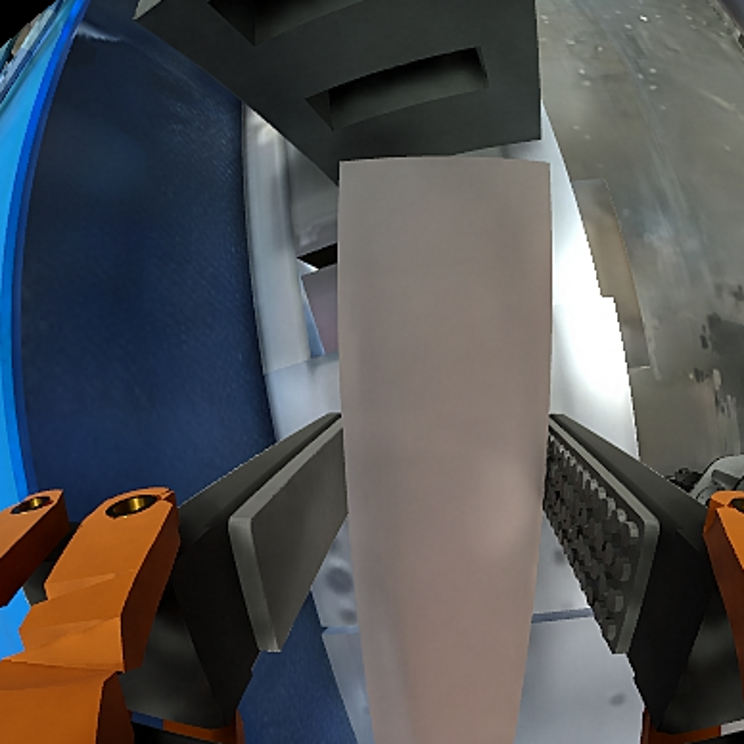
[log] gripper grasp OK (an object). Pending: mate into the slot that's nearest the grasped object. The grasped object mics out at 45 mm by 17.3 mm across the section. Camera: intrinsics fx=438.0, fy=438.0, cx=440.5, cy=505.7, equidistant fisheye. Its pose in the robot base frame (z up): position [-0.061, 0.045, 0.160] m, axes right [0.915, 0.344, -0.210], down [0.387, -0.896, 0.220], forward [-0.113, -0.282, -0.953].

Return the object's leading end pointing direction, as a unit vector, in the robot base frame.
[-0.33, 0.94, 0.12]
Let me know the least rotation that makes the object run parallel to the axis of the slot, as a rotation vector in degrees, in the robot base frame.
[-6, -4, 11]
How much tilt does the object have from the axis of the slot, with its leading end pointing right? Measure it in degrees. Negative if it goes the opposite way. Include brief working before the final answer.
Leading end at (444, 171)
50 mm back along its center line: (445, 375)
If it were straight, that would be at (484, 372)
The difference has a component of 39.8 px left
At about 4.54 px/mm, that's 39.8 / 4.54 = 8.8 mm
Its tail end leans asin(8.8 / 50) = 10° that way, so its leading end points right
Answer: 10
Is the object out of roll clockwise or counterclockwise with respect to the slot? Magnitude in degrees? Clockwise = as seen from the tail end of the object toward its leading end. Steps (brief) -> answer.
Across its leading end, its midline runs from (347, 175) to (541, 176)
Matched to the slot, that would run from (353, 182) to (543, 169)
So it's rolled about 11° clockwise
Answer: Clockwise, 11°
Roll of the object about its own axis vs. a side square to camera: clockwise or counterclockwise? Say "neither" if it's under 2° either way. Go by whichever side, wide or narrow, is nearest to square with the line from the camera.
neither
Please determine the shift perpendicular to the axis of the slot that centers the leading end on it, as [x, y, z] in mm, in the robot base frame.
[-5.7, -3.4, -1.3]
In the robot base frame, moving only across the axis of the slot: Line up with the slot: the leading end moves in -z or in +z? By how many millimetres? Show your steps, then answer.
Move right ≈ -6.4 mm, along [0.86, 0.50, -0.13]
Move away from the camera ≈ 2.2 mm, along [-0.11, -0.07, -0.99]
z: -6.4 × -0.13 + 2.2 × -0.99 = -1.3 mm
Answer: -z, 1.3 mm
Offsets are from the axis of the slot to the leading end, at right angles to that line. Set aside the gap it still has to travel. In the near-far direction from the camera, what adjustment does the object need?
Move it farther from the camera.
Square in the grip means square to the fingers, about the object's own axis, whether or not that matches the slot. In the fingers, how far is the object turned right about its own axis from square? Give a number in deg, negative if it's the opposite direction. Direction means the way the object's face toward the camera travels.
1
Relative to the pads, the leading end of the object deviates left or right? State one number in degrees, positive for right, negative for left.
0
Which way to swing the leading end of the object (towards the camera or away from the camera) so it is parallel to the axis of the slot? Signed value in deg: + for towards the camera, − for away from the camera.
-8
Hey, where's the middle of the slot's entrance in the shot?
(399, 88)
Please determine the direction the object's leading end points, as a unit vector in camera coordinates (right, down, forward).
[0.00, -0.94, -0.34]
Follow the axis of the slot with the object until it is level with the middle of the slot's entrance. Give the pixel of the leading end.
(422, 78)
